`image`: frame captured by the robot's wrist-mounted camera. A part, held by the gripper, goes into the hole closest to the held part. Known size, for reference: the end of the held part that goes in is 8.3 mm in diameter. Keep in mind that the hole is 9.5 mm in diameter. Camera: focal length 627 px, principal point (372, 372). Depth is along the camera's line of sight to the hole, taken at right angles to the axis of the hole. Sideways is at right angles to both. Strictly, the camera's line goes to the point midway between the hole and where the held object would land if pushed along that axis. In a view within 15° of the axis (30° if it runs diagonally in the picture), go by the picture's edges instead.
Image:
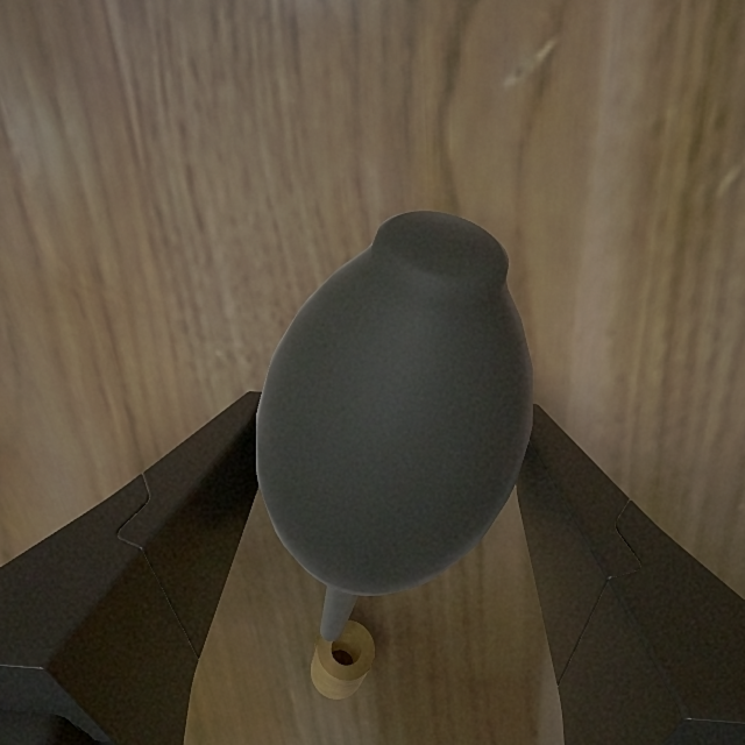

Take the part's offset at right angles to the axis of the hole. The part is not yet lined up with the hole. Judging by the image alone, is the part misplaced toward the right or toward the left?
Toward the left
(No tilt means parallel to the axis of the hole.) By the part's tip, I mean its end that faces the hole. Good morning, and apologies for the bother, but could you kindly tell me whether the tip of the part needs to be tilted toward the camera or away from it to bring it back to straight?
Away
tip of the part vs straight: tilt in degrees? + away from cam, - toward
-8.3°
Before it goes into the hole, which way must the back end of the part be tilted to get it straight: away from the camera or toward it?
The back end must be tilted 8.3° toward the camera.
